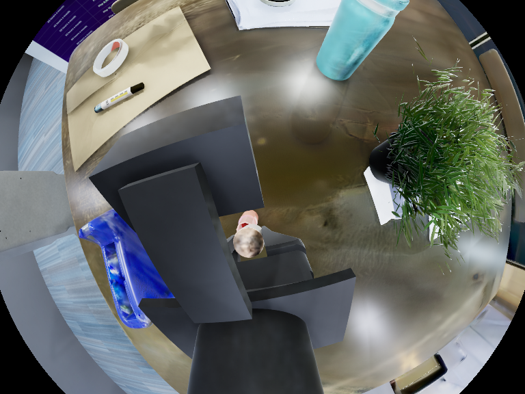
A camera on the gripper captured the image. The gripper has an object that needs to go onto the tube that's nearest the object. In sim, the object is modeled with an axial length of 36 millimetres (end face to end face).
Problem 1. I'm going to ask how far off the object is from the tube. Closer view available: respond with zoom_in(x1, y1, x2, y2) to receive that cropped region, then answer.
zoom_in(210, 180, 310, 280)
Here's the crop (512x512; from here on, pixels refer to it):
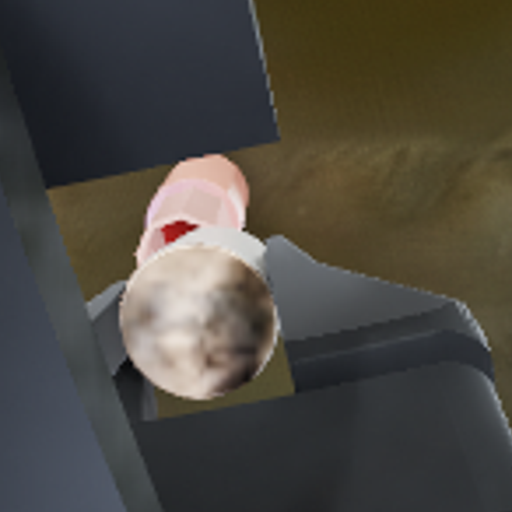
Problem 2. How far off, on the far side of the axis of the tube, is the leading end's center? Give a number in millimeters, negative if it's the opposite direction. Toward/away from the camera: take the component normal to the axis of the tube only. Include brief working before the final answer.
Leading end at (218, 291), tube at (181, 257)
Gap along the axis ≈ 29.2 mm
Pushed straight on, it lands at (226, 255)
Its miss has a component of 14.9 px nearer to the camera
Scale that way ≈ 4.26 px/mm
Offset = 14.9 / 4.26 = 3.5 mm
=> -3.5
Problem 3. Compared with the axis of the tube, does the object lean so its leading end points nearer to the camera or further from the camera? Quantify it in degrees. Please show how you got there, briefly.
Leading end at (218, 291)
30 mm back along its center line: (201, 316)
If it were straight, that would be at (208, 342)
The difference has a component of 22.2 px nearer to the camera
At about 5.62 px/mm, that's 22.2 / 5.62 = 4.0 mm
Its back end leans asin(4.0 / 30) = 8° that way, so its leading end points further from the camera
=> further, 8 degrees
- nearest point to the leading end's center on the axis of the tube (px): (167, 293)
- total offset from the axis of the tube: 10.2 mm
